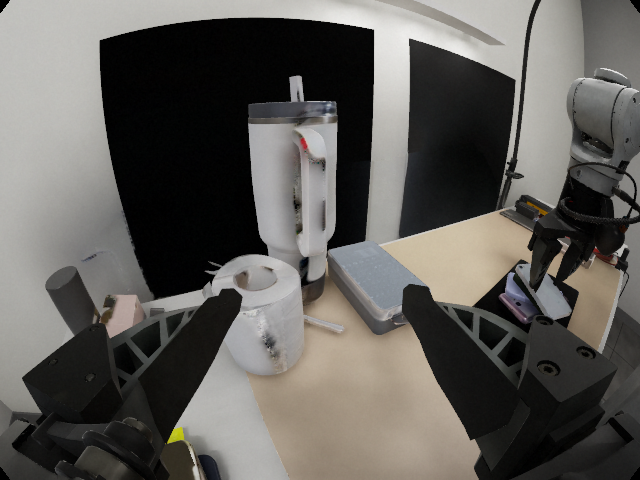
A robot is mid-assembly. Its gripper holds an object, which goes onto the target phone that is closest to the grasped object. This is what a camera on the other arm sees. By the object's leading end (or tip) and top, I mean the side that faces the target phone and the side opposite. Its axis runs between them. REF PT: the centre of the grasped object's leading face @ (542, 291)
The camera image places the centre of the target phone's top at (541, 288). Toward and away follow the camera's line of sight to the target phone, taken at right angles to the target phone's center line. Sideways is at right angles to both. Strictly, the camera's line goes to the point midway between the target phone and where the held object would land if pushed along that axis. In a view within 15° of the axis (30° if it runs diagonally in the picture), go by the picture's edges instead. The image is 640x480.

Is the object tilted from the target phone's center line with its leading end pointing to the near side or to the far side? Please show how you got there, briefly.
If it were straight, the object would be seen about 62° from end-on
It's seen about 58° from end-on
Its top leans 62 - 58 = 4° to the near side, so its leading end points to the far side
Final answer: far side
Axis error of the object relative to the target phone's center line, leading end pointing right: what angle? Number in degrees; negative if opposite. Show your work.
Leading end at (542, 291)
10 mm back along its center line: (545, 286)
If it were straight, that would be at (545, 285)
The difference has a component of 0.6 px right
At about 0.59 px/mm, that's 0.6 / 0.59 = 1.0 mm
Its top leans asin(1.0 / 10) = 6° that way, so its leading end points left
Final answer: -6
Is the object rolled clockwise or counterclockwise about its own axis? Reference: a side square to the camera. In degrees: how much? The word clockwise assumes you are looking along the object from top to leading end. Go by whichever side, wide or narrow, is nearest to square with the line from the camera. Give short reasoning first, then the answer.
Across its leading end, its midline runs from (525, 267) to (560, 318)
Square to the camera, that would run from (516, 271) to (568, 311)
So it's rolled about 31° clockwise
Final answer: 31° clockwise
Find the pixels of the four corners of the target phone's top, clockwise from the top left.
(512, 272), (537, 270), (569, 305), (544, 310)
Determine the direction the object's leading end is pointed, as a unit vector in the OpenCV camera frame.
[0.01, 0.81, 0.59]
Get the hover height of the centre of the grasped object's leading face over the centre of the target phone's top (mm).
7.2
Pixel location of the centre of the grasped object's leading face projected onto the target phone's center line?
(542, 285)
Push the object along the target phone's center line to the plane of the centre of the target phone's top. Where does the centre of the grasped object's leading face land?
(540, 294)
